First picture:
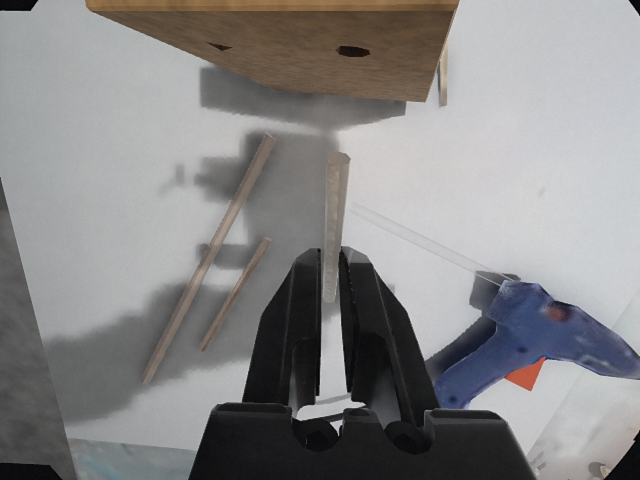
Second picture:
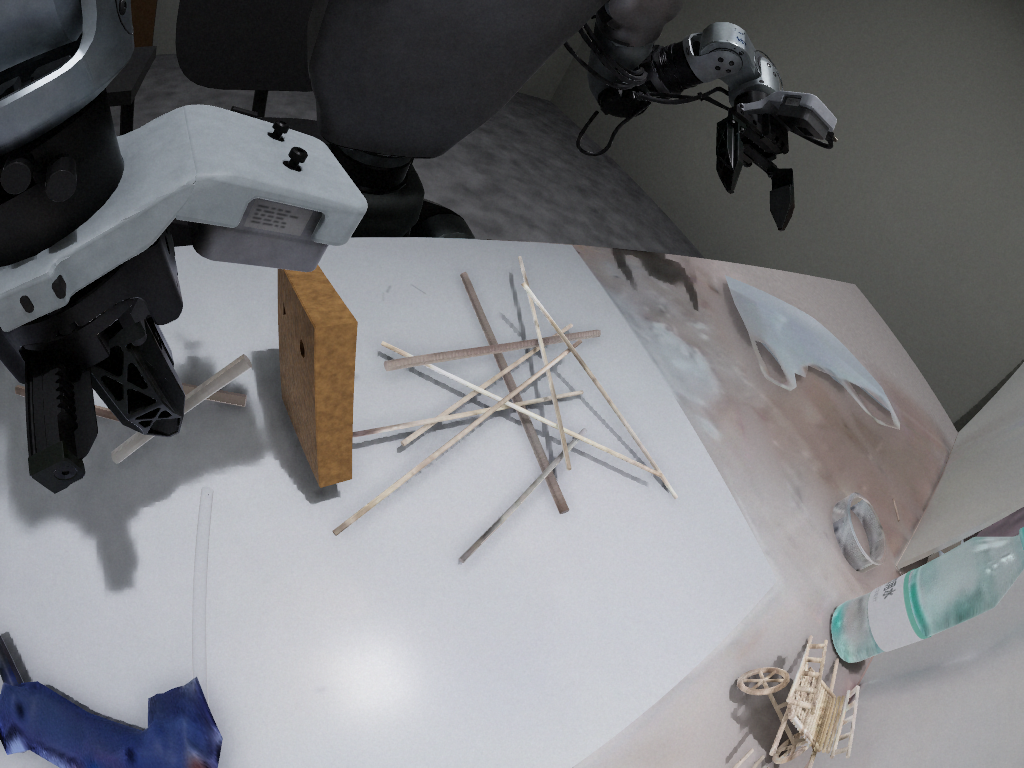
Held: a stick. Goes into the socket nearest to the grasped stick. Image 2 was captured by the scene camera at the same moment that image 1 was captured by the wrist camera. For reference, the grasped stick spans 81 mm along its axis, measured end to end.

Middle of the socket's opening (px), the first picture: (352,52)
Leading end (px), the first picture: (338,158)
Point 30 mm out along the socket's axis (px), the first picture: (334,181)
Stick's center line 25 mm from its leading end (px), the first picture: (333,222)
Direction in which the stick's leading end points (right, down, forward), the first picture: [0.01, -0.64, -0.77]
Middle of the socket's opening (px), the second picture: (302,349)
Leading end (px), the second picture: (248,361)
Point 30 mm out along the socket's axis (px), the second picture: (233,360)
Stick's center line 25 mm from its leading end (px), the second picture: (201,392)
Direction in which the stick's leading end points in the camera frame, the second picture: [0.83, -0.51, 0.21]
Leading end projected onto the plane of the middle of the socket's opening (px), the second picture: (302,351)
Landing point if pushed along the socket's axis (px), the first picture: (352,54)
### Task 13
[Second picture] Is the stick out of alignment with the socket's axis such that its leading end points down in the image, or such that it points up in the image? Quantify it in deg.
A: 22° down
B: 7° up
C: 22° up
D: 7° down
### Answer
C
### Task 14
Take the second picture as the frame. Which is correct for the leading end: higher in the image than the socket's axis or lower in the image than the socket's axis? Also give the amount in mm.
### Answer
1.1 mm lower
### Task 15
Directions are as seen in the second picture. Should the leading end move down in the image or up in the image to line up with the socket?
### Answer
Up
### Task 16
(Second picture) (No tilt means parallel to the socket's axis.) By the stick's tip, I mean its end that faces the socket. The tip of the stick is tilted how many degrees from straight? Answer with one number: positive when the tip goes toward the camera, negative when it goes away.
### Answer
+20°
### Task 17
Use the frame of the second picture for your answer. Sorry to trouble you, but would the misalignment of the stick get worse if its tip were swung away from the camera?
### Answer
No
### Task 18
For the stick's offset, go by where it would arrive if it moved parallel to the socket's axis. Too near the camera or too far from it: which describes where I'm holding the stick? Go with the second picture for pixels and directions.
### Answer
Too far from it.
